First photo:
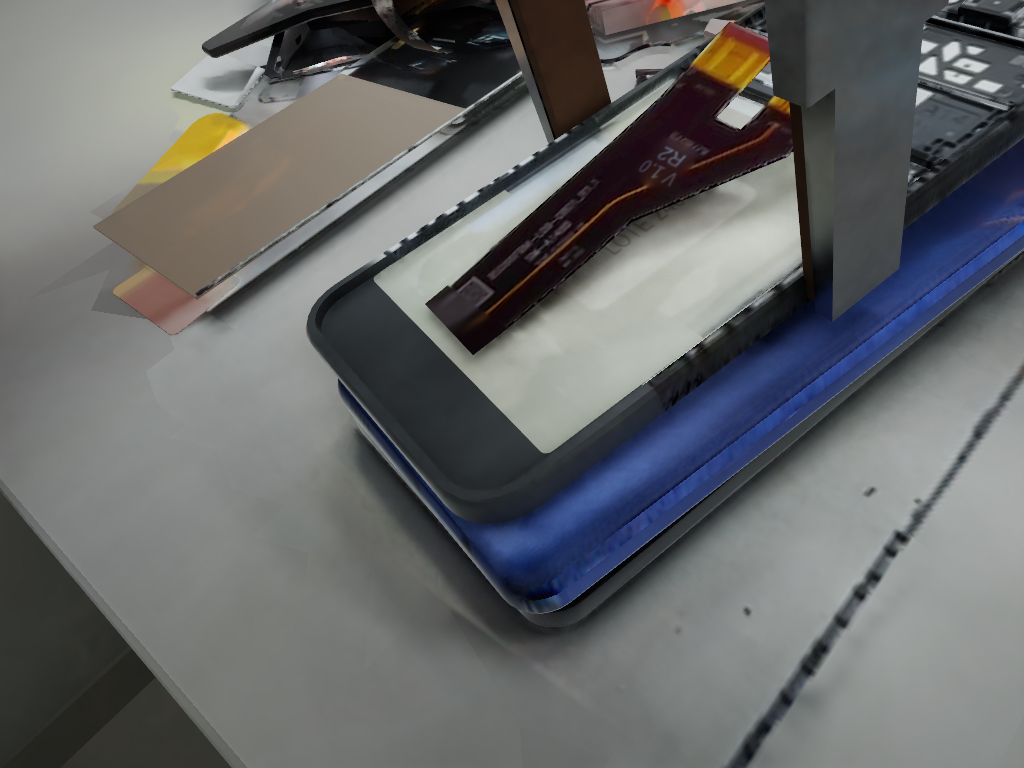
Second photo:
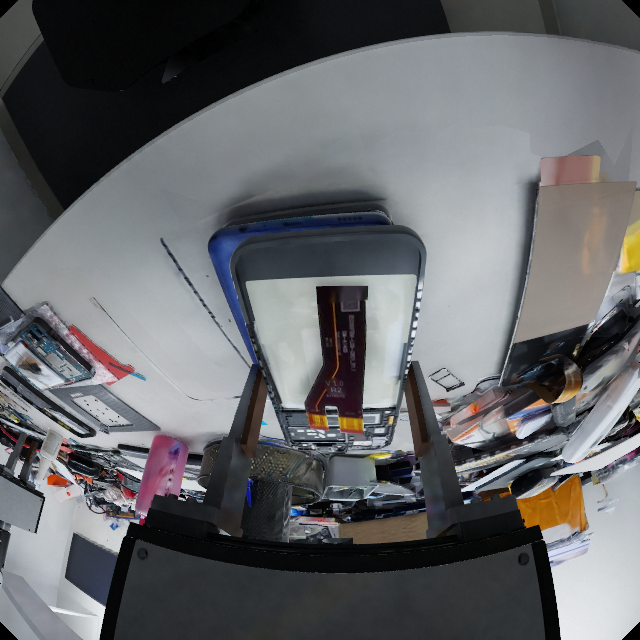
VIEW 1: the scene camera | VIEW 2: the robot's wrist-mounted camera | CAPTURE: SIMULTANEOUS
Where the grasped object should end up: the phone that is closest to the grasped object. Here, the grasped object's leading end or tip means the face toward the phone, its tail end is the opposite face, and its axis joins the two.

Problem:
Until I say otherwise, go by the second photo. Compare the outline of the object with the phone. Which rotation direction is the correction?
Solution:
Counterclockwise

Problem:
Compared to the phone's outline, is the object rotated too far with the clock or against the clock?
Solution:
with

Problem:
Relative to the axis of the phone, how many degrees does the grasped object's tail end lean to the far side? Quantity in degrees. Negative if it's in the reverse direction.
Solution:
-4

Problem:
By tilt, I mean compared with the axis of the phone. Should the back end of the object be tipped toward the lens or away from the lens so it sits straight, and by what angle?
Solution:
Away from the lens, 4°

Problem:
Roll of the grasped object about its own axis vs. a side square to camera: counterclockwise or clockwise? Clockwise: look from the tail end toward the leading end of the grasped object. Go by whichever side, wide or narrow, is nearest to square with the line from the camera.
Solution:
Counterclockwise

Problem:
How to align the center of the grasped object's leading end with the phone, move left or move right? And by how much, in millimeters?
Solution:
Left, 9.2 mm

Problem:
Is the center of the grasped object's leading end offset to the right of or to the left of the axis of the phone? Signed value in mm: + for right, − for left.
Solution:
+9.2

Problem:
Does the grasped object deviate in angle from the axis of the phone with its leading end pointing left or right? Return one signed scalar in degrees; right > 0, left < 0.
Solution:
+1
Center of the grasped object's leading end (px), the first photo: (699, 201)
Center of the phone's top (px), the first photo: (728, 247)
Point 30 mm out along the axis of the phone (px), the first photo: (721, 116)
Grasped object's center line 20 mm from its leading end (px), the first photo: (687, 119)
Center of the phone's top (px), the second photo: (318, 363)
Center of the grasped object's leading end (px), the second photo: (335, 374)
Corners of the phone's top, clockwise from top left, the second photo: (201, 240), (394, 221), (379, 424), (282, 427)
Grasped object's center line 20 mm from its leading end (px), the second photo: (334, 405)
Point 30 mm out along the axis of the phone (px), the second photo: (316, 412)
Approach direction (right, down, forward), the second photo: [0.02, -0.70, 0.71]
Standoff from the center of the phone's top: 6.9 mm
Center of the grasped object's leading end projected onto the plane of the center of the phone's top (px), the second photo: (335, 363)
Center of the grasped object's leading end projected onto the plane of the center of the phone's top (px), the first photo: (701, 228)
